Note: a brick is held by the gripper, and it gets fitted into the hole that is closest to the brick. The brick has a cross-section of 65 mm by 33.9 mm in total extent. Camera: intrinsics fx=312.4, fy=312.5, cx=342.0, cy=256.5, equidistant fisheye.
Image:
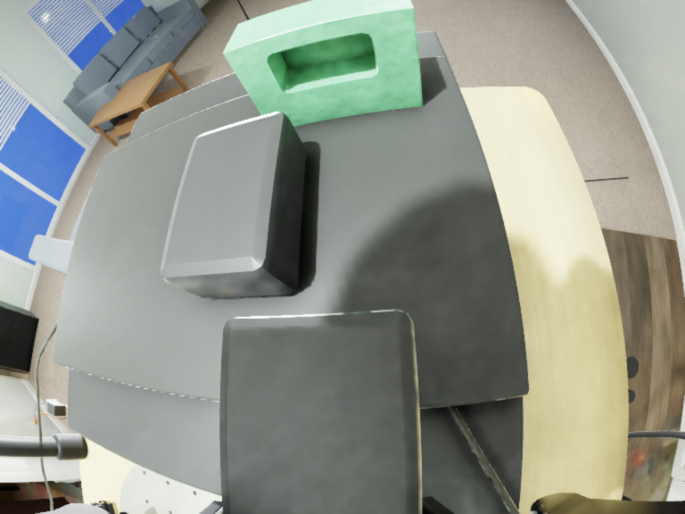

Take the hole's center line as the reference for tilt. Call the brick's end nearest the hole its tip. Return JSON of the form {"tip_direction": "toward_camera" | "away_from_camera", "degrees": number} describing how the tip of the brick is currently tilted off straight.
{"tip_direction": "away_from_camera", "degrees": 3.1}

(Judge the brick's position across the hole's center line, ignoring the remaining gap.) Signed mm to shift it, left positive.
4 mm

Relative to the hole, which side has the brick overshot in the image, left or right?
Right

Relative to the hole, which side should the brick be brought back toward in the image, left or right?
Left
